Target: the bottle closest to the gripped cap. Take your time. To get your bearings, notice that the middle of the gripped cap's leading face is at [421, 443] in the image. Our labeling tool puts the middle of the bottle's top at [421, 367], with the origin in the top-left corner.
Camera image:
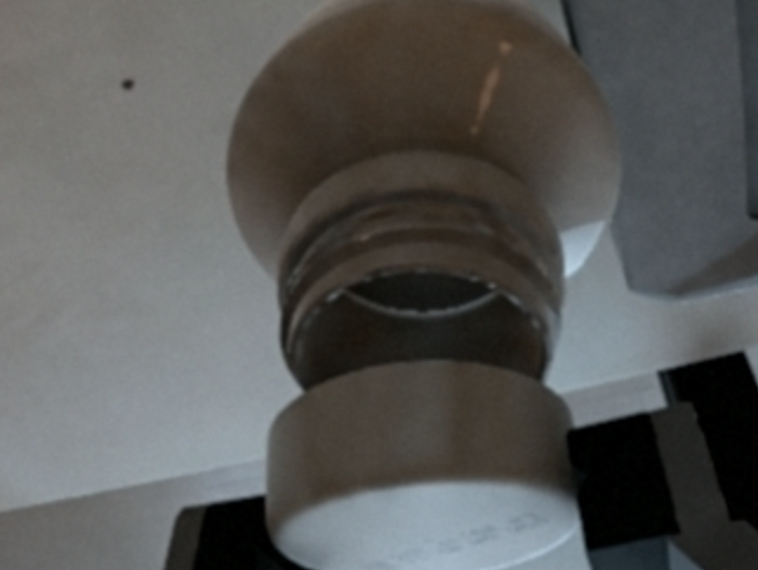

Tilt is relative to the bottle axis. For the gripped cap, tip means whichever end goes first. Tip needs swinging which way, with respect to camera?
Away from the camera.
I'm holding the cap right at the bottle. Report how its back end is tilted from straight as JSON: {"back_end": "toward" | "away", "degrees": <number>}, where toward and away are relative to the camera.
{"back_end": "away", "degrees": 8.6}
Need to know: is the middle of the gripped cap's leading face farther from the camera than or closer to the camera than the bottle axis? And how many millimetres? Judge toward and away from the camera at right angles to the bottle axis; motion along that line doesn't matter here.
Farther, 7.6 mm
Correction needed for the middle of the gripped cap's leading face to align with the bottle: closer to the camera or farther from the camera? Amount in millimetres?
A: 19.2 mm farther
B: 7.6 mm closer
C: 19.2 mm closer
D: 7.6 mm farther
B
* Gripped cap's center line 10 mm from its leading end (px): [426, 518]
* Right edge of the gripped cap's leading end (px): [570, 434]
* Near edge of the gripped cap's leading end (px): [422, 358]
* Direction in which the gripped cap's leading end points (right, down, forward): [-0.12, -0.84, 0.53]
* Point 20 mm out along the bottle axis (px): [422, 509]
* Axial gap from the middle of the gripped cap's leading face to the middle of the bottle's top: 6.1 mm
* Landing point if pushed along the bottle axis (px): [420, 406]
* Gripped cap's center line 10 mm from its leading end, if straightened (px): [421, 512]
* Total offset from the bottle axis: 7.6 mm
